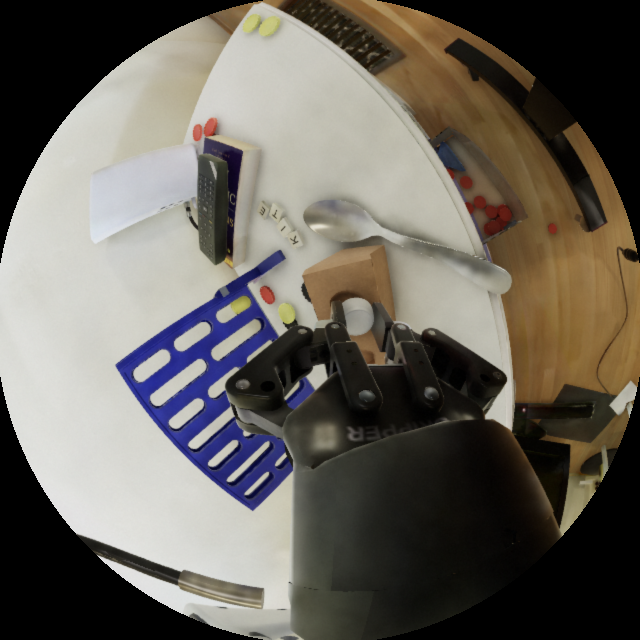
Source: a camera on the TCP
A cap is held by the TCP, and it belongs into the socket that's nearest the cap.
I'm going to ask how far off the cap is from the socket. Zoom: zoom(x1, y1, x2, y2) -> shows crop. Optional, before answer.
zoom(280, 280, 380, 380)
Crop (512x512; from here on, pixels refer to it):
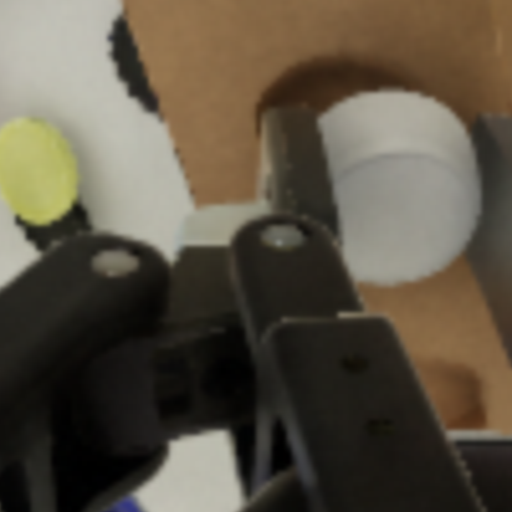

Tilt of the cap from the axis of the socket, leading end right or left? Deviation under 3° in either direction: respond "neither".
Left

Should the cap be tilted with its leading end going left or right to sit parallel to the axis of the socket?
Right

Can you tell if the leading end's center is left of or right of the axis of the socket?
Right
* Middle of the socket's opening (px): [343, 138]
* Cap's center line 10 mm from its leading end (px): [392, 207]
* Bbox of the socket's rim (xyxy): [250, 53, 435, 216]
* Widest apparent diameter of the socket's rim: 185 px
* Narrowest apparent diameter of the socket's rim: 162 px
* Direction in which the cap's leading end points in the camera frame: [-0.01, -0.60, 0.80]
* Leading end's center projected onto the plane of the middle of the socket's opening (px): [381, 132]
